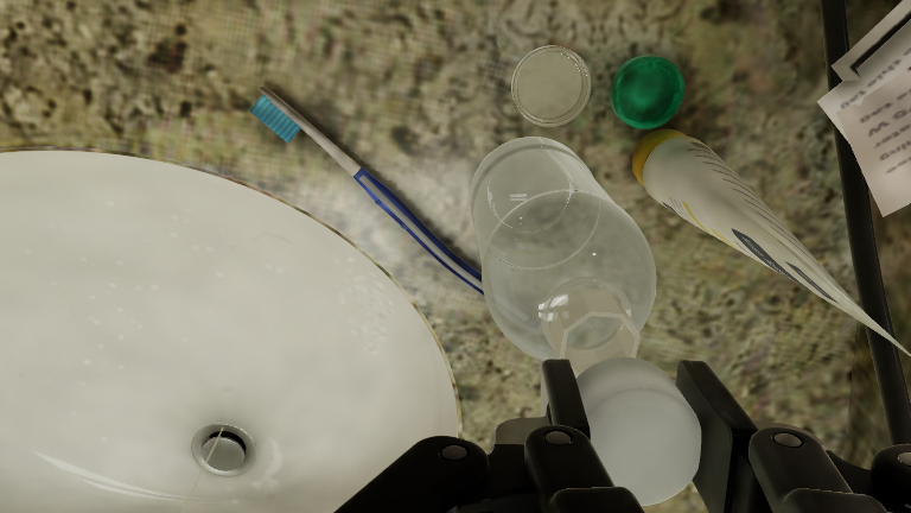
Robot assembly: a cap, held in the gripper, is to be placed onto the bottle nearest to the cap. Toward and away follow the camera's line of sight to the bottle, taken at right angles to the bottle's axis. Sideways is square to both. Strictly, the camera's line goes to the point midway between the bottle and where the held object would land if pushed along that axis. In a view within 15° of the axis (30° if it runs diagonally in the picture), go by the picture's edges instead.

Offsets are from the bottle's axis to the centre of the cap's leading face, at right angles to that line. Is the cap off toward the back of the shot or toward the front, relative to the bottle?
Toward the back
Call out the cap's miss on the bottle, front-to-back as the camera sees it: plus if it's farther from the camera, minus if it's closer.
+0.7 mm
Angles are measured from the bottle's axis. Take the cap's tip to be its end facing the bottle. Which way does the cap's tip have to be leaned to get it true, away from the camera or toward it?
Toward
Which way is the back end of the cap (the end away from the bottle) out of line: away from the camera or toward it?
Toward it
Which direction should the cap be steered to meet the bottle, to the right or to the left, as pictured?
It should be steered to the right.
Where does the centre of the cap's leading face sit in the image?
(621, 413)
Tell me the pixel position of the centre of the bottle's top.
(599, 347)
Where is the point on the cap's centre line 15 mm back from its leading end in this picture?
(635, 441)
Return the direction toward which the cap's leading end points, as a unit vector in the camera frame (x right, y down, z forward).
[0.04, -0.18, 0.98]
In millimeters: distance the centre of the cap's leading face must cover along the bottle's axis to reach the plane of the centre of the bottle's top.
30.2 mm
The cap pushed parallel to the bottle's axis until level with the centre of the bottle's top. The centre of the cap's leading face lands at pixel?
(595, 351)
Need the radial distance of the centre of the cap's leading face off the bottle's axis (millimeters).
1.6 mm
